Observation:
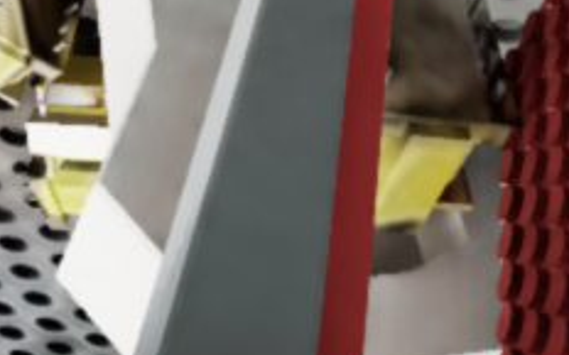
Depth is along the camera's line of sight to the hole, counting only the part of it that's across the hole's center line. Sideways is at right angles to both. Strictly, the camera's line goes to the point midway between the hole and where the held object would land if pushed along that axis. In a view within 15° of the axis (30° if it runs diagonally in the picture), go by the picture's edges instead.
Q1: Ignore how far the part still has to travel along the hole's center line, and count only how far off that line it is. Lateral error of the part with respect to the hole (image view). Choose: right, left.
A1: Right
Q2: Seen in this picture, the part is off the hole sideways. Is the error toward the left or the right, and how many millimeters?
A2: Toward the right, 2 mm
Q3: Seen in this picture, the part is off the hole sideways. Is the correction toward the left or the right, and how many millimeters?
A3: Toward the left, 2 mm
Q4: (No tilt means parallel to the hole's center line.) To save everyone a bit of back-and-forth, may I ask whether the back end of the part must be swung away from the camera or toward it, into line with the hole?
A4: Toward
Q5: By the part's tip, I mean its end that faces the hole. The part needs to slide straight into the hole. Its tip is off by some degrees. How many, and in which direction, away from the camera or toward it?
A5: 8 degrees, toward the camera.
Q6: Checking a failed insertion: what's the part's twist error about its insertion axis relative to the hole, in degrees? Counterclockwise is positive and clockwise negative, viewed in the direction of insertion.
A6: -10°
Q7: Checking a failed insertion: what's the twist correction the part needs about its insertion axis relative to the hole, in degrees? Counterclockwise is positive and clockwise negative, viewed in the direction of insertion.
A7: 10°
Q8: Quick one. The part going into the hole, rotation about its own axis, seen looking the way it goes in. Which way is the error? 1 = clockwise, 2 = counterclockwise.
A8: 1
